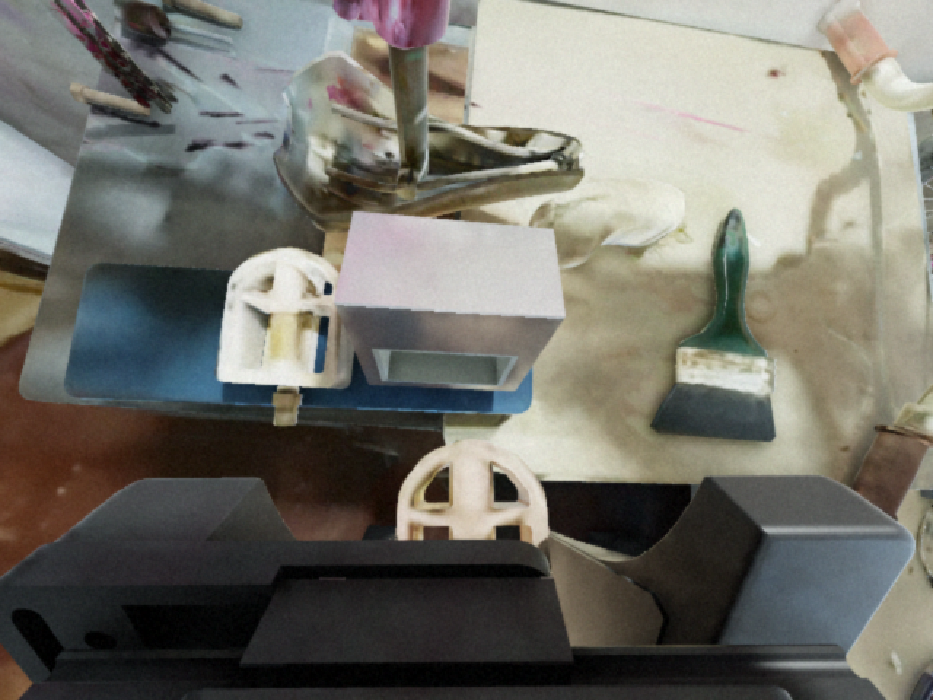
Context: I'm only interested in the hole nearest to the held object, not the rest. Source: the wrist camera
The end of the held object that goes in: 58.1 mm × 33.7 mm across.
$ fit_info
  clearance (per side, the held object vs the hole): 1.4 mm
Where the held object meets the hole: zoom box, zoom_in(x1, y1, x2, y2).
zoom_in(310, 280, 650, 620)
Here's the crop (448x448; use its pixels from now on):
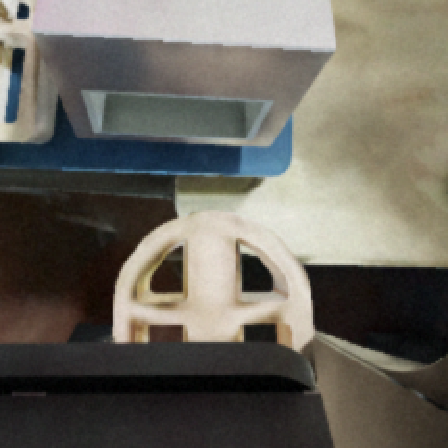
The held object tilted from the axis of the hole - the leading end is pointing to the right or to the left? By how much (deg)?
1 degree left
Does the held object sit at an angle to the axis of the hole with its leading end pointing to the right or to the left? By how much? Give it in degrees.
1 degree left
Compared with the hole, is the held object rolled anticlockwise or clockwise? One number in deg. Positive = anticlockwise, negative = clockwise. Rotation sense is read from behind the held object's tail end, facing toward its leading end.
6
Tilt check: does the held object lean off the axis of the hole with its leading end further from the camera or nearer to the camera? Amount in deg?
7 degrees nearer
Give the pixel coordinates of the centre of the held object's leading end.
[211, 214]
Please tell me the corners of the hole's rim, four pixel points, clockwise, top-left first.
[89, 92], [265, 102], [246, 138], [100, 131]
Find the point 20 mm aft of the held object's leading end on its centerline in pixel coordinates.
[212, 276]
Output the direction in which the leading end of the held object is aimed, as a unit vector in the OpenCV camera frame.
[-0.01, -0.94, 0.34]
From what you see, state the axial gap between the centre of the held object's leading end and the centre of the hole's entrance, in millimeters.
36
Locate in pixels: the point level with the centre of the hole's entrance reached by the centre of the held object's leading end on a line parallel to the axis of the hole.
[211, 118]
